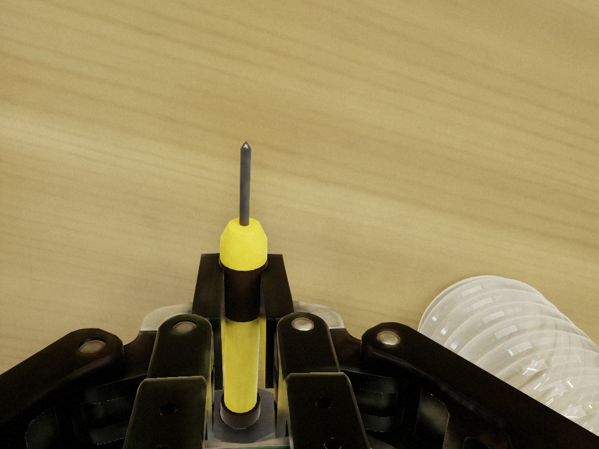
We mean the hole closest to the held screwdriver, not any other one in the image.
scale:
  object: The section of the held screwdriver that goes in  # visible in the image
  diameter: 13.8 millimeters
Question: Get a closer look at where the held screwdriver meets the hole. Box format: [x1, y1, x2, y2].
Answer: [120, 219, 350, 449]
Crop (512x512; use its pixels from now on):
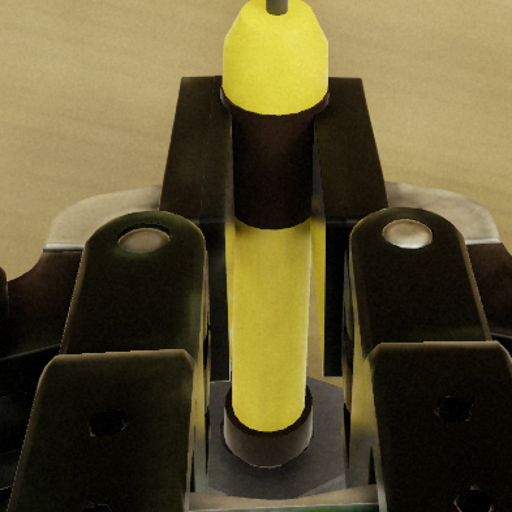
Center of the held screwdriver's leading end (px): (268, 441)
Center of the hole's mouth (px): (266, 429)
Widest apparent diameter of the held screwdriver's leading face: 76 px
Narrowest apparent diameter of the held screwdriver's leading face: 62 px
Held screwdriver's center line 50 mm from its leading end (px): (273, 197)
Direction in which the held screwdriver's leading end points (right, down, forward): [-0.07, 0.86, 0.51]
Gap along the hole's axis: 0.002 m
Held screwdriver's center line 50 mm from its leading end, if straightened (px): (277, 164)
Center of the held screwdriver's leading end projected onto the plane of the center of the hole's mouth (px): (267, 451)
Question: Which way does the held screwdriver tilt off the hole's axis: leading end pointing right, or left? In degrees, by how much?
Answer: Right, 1°
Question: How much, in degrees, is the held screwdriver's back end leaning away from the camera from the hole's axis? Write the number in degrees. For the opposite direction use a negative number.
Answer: -9
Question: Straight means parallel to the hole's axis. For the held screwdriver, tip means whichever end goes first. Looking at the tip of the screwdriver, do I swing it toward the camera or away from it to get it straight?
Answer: Toward
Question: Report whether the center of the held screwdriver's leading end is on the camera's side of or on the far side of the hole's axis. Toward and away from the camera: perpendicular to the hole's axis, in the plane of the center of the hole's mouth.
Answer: Camera's side
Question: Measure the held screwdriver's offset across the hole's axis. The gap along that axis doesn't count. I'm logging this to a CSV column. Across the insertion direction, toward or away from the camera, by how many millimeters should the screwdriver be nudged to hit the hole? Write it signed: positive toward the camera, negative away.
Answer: -5
